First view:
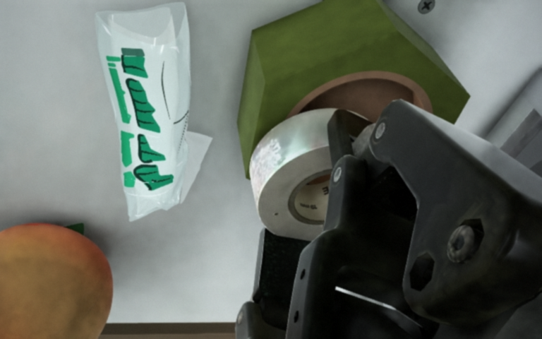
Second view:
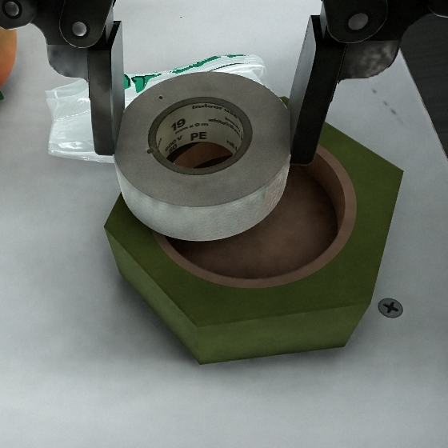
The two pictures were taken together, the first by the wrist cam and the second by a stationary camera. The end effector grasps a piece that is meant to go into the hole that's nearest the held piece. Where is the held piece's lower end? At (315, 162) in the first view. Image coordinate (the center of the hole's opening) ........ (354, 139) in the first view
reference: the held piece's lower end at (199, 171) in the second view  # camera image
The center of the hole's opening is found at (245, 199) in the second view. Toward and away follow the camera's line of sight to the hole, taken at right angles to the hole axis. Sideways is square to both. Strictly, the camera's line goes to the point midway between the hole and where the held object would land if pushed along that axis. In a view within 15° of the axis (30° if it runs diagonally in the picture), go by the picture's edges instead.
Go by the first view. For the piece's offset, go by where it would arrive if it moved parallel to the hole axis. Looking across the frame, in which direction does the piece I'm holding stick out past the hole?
To the left.
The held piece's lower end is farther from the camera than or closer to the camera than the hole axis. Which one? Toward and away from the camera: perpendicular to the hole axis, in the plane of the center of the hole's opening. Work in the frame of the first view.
farther
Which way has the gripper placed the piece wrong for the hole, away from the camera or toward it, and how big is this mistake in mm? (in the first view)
Away from the camera, 3.0 mm.
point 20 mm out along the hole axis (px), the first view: (370, 175)
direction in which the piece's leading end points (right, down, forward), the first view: [-0.17, -0.69, 0.70]
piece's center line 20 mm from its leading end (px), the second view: (198, 134)
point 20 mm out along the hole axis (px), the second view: (248, 161)
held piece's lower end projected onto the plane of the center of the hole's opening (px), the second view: (199, 173)
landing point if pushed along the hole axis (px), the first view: (315, 160)
